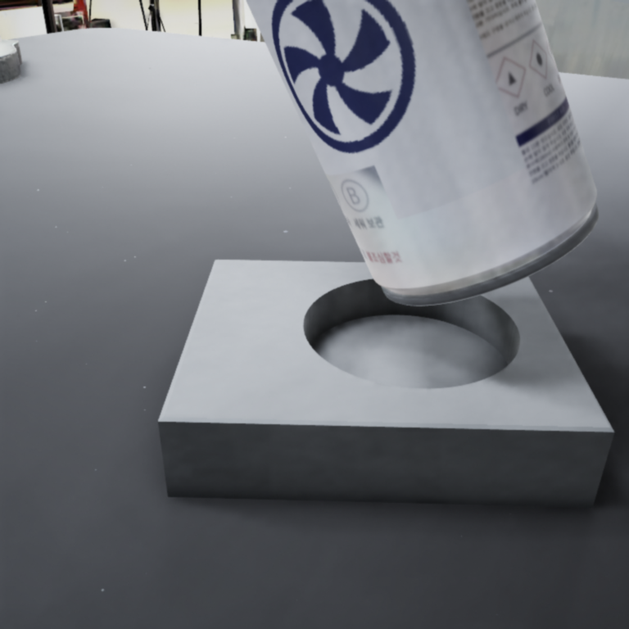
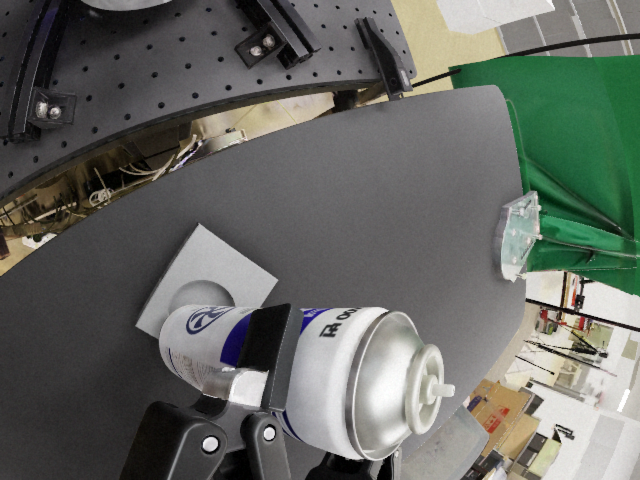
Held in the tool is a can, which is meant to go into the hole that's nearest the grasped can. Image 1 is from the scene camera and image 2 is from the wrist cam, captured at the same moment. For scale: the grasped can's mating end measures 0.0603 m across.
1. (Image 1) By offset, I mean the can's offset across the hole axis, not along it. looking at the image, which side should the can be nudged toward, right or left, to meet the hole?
left
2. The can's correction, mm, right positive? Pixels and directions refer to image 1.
-17.9 mm
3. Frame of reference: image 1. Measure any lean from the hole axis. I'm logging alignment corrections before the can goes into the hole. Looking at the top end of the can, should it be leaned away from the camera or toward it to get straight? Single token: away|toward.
toward
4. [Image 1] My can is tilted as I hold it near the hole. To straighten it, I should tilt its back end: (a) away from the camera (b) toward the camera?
b
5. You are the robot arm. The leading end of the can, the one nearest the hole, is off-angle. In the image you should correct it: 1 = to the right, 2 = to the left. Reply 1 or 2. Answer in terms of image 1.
2
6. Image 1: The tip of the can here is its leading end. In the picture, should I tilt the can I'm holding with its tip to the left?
Yes
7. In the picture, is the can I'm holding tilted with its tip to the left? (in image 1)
No
